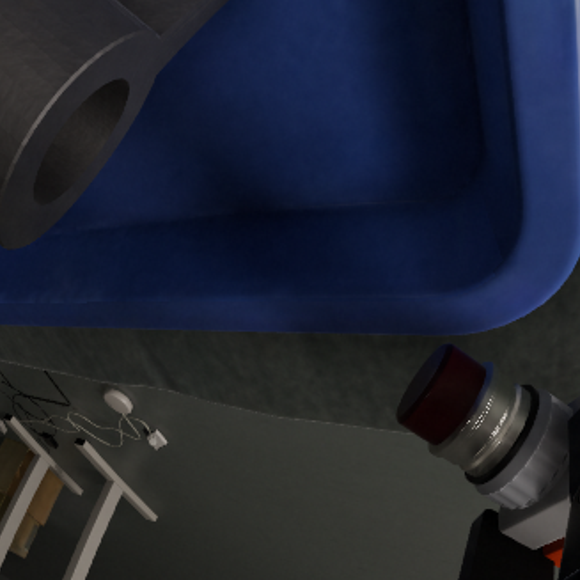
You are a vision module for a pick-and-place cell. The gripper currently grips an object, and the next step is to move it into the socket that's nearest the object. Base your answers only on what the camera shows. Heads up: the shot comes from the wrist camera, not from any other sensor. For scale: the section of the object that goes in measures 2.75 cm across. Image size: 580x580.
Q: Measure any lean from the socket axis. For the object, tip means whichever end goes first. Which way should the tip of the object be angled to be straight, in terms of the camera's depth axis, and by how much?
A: Toward the camera, 10.6°

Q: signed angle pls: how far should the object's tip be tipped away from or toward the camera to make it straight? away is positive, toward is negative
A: -10.6°

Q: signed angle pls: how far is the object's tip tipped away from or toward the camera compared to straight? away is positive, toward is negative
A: +10.6°

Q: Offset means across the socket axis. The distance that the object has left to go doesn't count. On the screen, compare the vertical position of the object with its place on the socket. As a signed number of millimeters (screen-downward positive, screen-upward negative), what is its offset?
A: -2 mm
